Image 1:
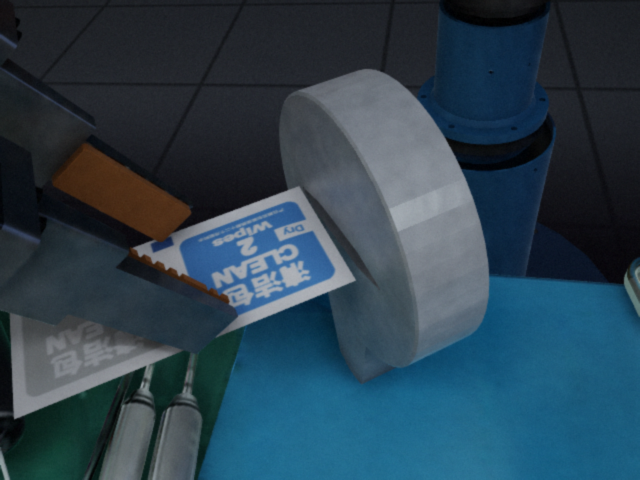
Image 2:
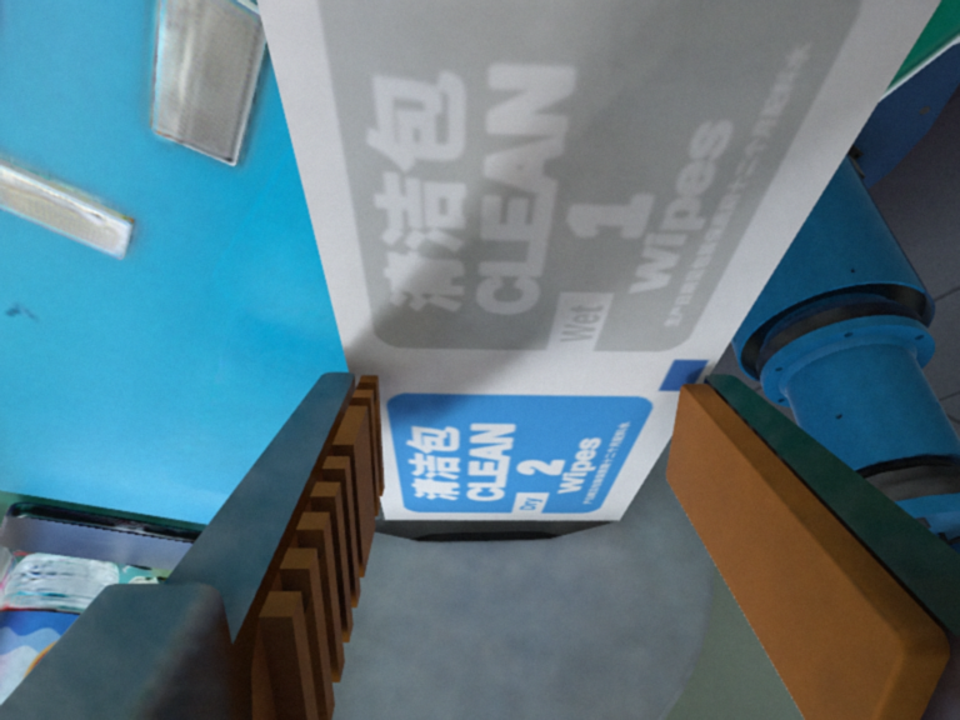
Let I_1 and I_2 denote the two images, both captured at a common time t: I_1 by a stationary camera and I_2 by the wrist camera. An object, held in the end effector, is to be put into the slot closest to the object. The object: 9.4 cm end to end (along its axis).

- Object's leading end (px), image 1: (325, 229)
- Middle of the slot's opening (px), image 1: (338, 234)
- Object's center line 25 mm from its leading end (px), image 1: (247, 259)
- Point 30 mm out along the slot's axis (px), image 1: (245, 272)
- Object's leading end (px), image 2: (503, 519)
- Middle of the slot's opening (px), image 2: (484, 523)
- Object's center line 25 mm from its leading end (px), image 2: (514, 457)
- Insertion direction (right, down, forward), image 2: [0.03, 0.56, 0.82]
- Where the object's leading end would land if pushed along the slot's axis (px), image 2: (503, 523)
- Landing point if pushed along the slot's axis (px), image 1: (332, 226)
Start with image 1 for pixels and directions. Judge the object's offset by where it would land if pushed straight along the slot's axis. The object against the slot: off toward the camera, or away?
away
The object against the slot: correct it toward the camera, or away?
toward the camera
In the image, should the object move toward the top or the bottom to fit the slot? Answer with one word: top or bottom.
bottom
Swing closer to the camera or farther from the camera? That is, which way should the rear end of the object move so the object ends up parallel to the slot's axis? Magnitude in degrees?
5° closer
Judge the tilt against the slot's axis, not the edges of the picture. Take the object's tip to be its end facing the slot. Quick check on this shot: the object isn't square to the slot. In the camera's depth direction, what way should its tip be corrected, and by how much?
Away from the camera, 5°
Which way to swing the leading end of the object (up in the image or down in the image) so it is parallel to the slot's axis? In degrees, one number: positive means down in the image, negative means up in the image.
-1
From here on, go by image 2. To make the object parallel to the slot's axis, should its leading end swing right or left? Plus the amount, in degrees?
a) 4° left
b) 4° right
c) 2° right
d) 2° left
b
